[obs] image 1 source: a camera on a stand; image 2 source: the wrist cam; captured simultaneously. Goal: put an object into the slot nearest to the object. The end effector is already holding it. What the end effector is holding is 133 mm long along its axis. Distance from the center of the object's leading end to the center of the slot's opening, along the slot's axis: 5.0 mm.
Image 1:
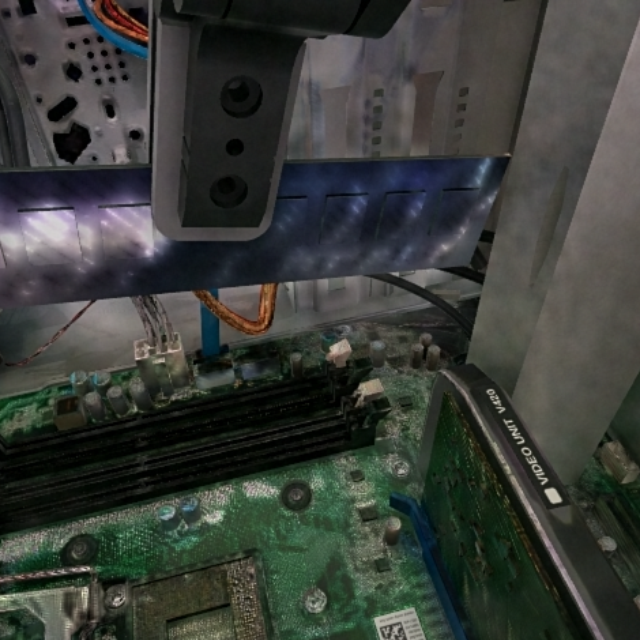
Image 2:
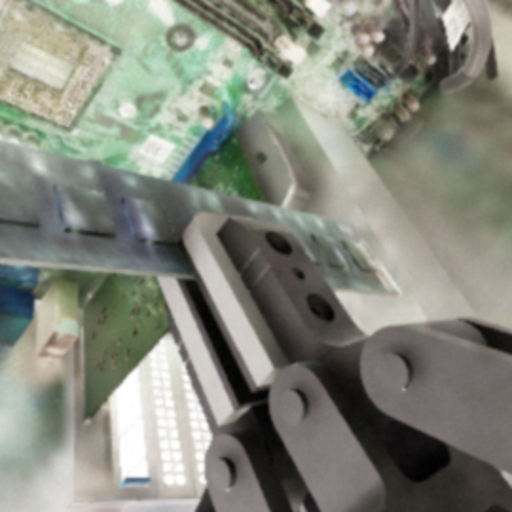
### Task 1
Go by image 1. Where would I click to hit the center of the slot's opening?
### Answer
(546, 232)

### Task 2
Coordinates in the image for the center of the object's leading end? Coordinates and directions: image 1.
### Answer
(487, 213)

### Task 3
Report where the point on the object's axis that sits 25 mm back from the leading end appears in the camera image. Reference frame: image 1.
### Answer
(392, 219)

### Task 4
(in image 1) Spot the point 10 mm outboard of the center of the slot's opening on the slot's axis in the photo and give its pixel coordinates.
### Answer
(503, 240)

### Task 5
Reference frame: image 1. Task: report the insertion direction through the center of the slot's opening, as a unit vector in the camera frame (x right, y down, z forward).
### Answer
[0.97, -0.20, 0.14]

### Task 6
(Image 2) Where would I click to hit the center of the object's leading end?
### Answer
(375, 258)

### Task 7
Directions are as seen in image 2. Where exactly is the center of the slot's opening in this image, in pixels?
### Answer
(357, 304)

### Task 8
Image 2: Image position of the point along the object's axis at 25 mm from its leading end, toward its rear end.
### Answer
(324, 249)

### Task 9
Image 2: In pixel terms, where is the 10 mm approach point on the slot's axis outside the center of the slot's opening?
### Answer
(337, 298)

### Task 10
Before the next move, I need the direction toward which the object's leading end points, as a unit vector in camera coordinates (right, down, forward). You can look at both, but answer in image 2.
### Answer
[0.68, 0.19, 0.71]

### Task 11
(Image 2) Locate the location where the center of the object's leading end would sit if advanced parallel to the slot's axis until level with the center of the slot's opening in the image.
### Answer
(384, 262)

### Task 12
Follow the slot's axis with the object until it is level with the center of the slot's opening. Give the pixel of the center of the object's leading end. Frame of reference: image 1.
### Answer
(506, 209)

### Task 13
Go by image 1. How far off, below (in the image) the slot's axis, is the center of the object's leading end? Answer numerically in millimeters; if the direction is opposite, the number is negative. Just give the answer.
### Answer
-6.7

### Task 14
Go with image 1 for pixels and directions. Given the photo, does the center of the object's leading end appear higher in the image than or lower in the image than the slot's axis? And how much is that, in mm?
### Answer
6.7 mm higher

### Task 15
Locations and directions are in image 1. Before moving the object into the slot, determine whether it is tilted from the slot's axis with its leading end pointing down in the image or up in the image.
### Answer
Down

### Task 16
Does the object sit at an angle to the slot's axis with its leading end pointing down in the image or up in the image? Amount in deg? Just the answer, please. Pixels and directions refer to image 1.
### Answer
6° down

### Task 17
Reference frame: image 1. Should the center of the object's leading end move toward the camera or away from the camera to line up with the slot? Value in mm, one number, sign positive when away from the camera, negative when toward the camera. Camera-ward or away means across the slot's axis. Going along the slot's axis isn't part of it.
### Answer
-15.4

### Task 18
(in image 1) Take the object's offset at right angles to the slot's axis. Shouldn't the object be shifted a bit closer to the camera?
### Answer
Yes

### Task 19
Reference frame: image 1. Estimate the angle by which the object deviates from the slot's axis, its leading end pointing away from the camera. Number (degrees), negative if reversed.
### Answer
9

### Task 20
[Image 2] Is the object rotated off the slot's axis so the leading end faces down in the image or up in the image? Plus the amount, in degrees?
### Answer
8° up

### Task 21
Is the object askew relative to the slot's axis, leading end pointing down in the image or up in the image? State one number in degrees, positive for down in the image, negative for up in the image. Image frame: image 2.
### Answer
-8
